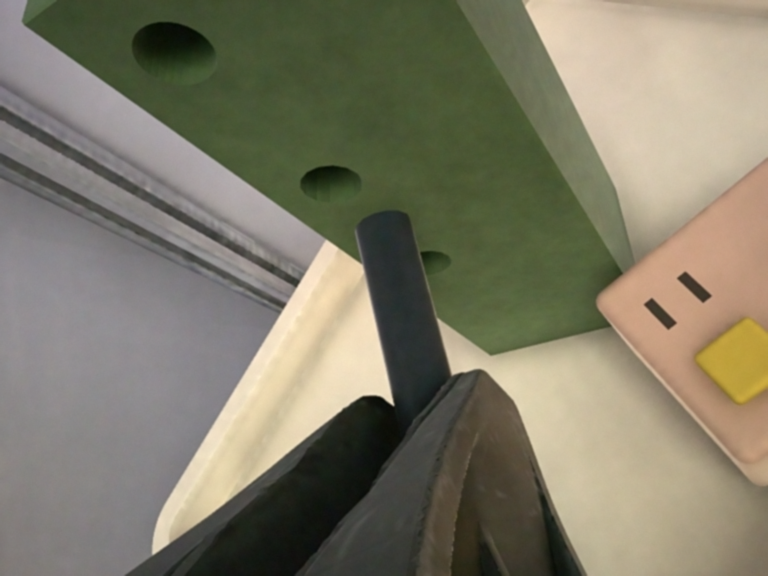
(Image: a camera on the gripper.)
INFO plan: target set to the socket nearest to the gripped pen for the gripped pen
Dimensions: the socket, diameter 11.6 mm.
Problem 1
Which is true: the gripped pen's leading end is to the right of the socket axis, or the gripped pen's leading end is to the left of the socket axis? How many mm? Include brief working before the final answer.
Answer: Leading end at (382, 225), socket at (331, 184)
Gap along the axis ≈ 10.5 mm
Pushed straight in, it lands at (379, 176)
Its miss has a component of 48.7 px to the right
Scale that way ≈ 5.45 px/mm
Offset = 48.7 / 5.45 = 8.9 mm
Final answer: 8.9 mm right
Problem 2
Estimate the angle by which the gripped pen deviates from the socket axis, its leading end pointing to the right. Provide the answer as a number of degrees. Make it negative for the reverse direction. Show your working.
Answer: Leading end at (382, 225)
30 mm back along its center line: (423, 389)
If it were straight, that would be at (393, 391)
The difference has a component of 30.8 px to the right
At about 6.43 px/mm, that's 30.8 / 6.43 = 4.8 mm
Its rear end leans asin(4.8 / 30) = 9° that way, so its leading end points to the left
Final answer: -9
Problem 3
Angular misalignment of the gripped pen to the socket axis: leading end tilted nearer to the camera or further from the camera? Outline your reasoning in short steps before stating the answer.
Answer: If it were straight, the gripped pen would be seen about 58° from end-on
It's seen about 61° from end-on
Its rear end leans 61 - 58 = 3° further from the camera, so its leading end points nearer to the camera
Final answer: nearer
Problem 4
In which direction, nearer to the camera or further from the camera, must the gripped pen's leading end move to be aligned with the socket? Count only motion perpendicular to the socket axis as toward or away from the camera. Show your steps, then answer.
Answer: Leading end at (382, 225), socket at (331, 184)
Gap along the axis ≈ 10.5 mm
Pushed straight in, it lands at (379, 176)
Its miss has a component of 6.6 px nearer to the camera
Scale that way ≈ 3.26 px/mm
Offset = 6.6 / 3.26 = 2.0 mm
Final answer: further
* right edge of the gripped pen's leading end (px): (410, 220)
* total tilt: 10°
